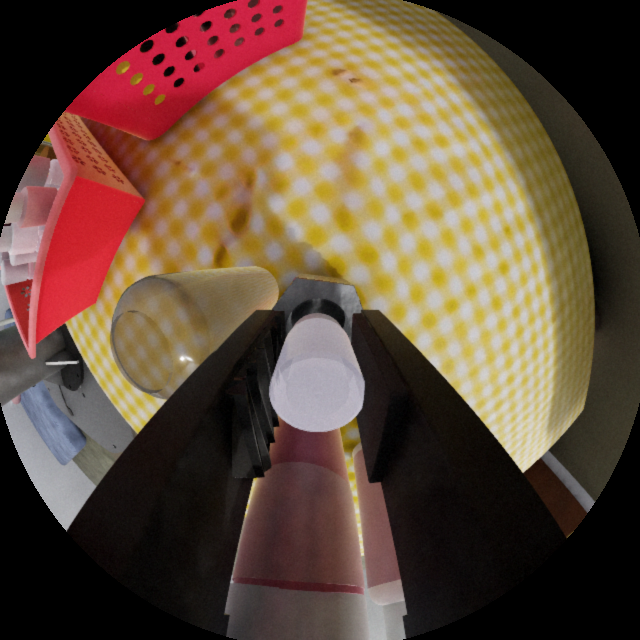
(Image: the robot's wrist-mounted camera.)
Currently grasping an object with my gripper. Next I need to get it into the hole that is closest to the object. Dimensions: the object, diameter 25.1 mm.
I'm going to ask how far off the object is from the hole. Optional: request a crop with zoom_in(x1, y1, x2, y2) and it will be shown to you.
zoom_in(240, 240, 410, 410)
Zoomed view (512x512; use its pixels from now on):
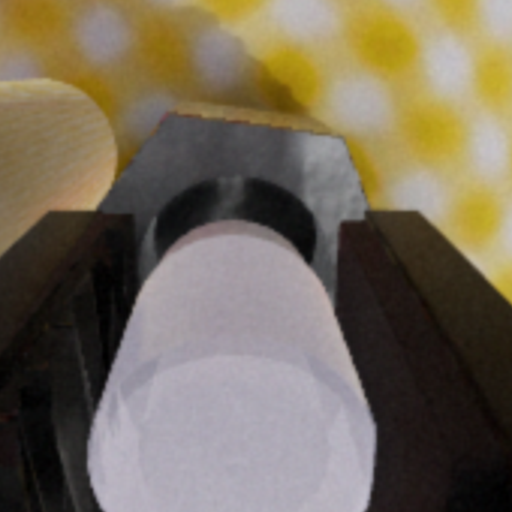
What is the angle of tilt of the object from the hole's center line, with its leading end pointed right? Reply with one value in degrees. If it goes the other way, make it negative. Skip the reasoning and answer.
0
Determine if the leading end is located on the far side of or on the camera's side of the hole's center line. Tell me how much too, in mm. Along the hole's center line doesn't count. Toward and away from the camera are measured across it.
3.3 mm to the far side
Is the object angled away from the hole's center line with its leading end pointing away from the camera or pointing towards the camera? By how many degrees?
0°
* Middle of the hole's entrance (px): [235, 271]
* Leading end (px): [232, 300]
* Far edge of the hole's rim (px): [234, 360]
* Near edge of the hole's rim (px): [235, 175]
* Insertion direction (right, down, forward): [-0.01, -0.25, 0.97]
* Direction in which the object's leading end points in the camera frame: [-0.01, -0.24, 0.97]
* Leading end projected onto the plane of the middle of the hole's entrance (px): [232, 293]
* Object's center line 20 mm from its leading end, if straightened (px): [232, 357]
